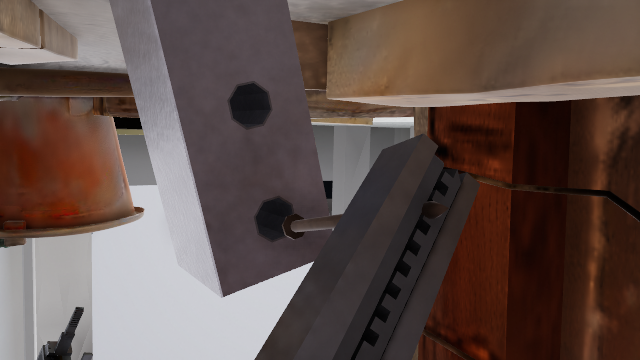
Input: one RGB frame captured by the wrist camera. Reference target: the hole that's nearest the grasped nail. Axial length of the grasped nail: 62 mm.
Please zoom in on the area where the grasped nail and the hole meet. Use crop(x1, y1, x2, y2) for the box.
crop(200, 160, 360, 320)
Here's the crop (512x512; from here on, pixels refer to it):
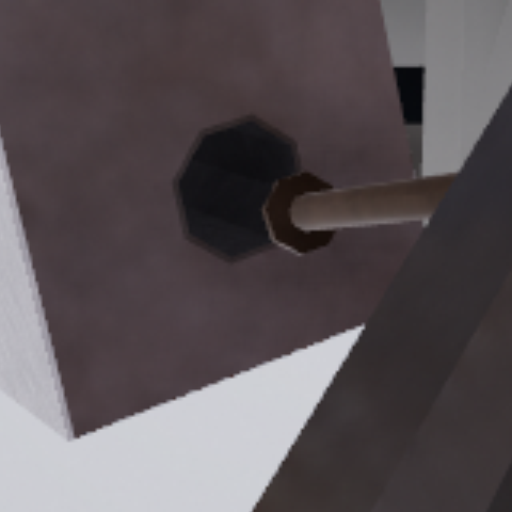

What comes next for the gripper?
Tilt the grasped nail's rear end 10° down in the image and 8° away from the camera, pivoting on its leading end. Then guide it straight in.
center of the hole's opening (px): [241, 189]
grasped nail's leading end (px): [299, 213]
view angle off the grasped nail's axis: 23°
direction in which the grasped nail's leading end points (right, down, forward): [-0.44, 0.12, 0.89]
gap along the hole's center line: 0.0121 m
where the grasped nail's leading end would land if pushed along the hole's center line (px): [234, 191]
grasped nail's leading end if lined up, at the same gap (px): [306, 210]
